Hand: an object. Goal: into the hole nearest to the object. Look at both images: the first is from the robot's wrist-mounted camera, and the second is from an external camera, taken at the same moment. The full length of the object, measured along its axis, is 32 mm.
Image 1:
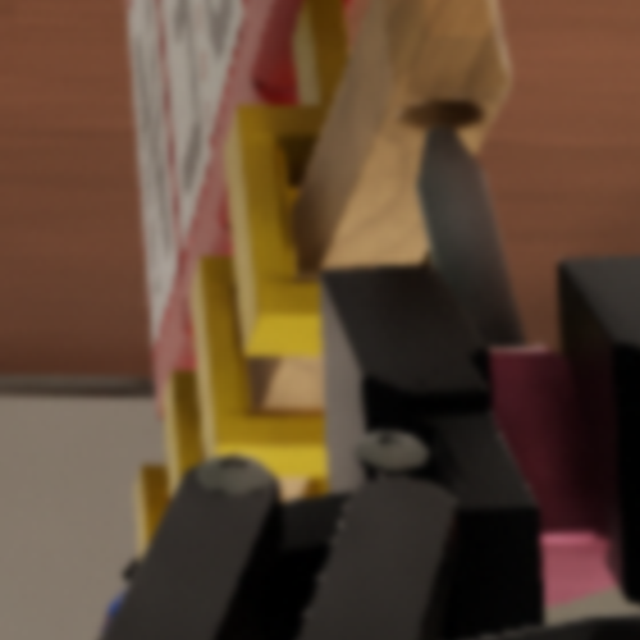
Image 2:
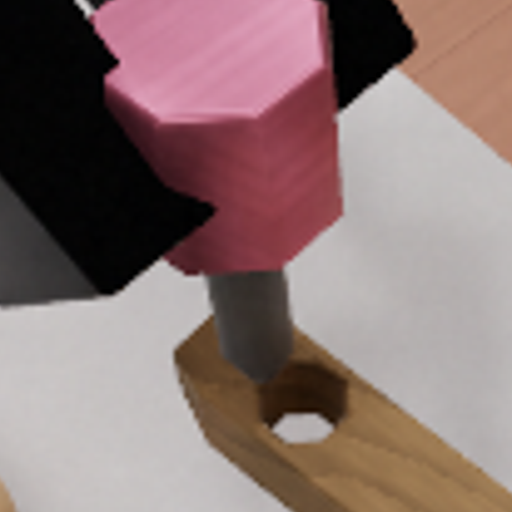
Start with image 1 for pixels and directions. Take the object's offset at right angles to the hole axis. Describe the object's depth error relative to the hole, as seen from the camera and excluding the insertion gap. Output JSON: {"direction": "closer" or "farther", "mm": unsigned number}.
{"direction": "closer", "mm": 3}
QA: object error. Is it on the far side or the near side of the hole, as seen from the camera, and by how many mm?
Near side, 3 mm
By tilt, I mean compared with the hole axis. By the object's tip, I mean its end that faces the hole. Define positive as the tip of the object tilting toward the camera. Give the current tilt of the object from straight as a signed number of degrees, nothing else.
-8
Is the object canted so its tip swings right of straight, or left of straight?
Left
